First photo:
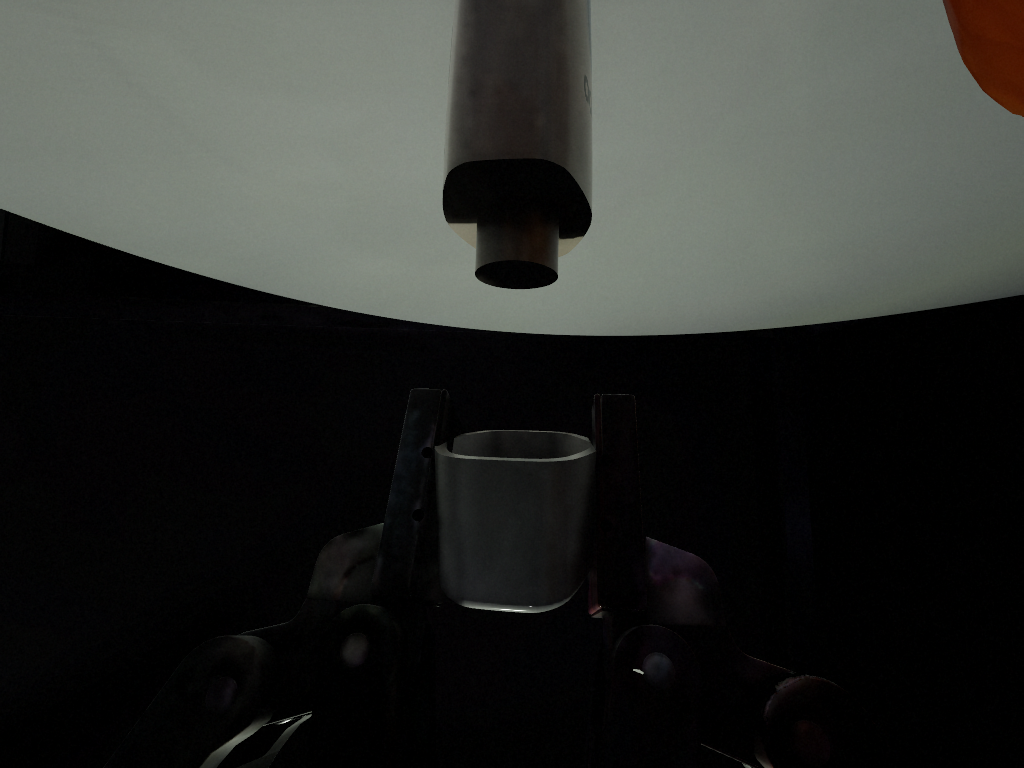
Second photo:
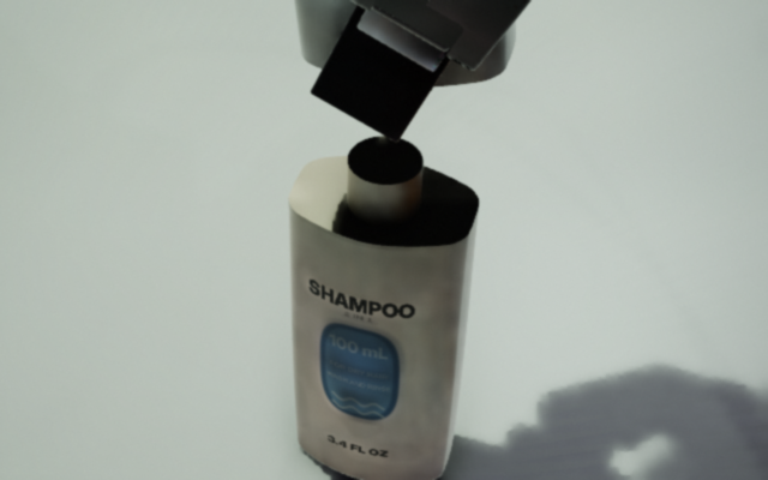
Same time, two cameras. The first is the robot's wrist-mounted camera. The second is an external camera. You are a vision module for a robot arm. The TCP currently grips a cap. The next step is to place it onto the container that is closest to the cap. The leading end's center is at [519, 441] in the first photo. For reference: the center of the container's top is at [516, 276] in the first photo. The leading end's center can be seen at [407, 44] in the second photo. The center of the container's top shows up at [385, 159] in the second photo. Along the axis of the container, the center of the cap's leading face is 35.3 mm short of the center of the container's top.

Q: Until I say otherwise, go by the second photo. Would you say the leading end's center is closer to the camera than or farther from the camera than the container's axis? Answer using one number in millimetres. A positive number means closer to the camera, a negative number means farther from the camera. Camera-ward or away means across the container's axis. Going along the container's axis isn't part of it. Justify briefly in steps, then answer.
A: The second photo: leading end at [407, 44], container at [385, 159]
The first photo: leading end at [519, 441], container at [516, 276]
Let g be the gap along the axis, d the offset away from the second photo's camera, and s the offset to the right in the second photo
s ≈ 4.1 mm
In the second photo it looks 25.0 mm out along the axis: 0.76 g + 0.65 d - 0.01 s = 25.0
In the first photo it looks 1.5 mm across the axis (right is positive): -0.93 d - 0.36 s = 1.5
Solving: g = 35.7 mm, d = -3.2 mm
Final answer: 3.2
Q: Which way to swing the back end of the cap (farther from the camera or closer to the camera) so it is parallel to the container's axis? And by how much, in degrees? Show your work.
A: If it were straight, the cap would be seen about 55° from end-on
It's seen about 56° from end-on
Its back end leans 56 - 55 = 1° farther from the camera, so its leading end points closer to the camera
Final answer: Closer, 1°
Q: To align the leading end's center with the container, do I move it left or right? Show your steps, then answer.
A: Leading end at [407, 44], container at [385, 159]
Gap along the axis ≈ 35.3 mm
Pushed straight on, it lands at [402, 169]
Its miss has a component of 17.4 px right
Scale that way ≈ 4.25 px/mm
Offset = 17.4 / 4.25 = 4.1 mm
Final answer: Left
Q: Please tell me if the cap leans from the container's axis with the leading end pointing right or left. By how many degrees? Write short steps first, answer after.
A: Leading end at [407, 44]
10 mm back along its center line: [405, 4]
If it were straight, that would be at [409, 5]
The difference has a component of 4.5 px left
At about 4.75 px/mm, that's 4.5 / 4.75 = 0.9 mm
Its back end leans asin(0.9 / 10) = 5° that way, so its leading end points right
Final answer: Right, 5°
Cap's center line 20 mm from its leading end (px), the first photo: [517, 542]
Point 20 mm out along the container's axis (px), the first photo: [513, 367]
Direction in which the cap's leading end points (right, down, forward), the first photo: [0.01, -1.00, 0.00]
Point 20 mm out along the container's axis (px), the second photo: [387, 91]
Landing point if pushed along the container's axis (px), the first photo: [523, 268]
